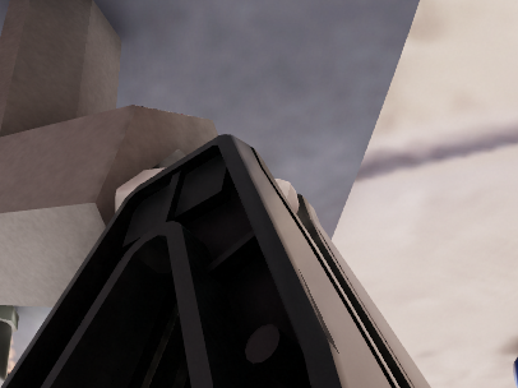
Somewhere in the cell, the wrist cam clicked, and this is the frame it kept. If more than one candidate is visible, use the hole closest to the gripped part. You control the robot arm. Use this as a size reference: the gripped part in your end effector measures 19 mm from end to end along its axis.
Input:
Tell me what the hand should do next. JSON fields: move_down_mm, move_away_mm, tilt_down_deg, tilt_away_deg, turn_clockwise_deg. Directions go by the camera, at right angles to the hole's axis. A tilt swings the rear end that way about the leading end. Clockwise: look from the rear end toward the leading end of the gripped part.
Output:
{"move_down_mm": -0.3, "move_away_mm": 6.6, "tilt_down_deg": -1, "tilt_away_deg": 1, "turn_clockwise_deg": 0}
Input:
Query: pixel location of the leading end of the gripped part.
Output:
(140, 215)
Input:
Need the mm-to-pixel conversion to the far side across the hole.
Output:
5.9
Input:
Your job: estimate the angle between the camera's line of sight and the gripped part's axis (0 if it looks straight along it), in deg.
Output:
44
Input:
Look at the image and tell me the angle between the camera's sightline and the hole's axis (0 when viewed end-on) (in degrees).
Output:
48
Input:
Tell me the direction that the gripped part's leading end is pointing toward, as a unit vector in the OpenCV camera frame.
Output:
[-0.70, 0.10, 0.71]
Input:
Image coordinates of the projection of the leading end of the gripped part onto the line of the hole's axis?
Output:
(181, 208)
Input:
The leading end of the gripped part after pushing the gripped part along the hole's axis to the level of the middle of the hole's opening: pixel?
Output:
(139, 215)
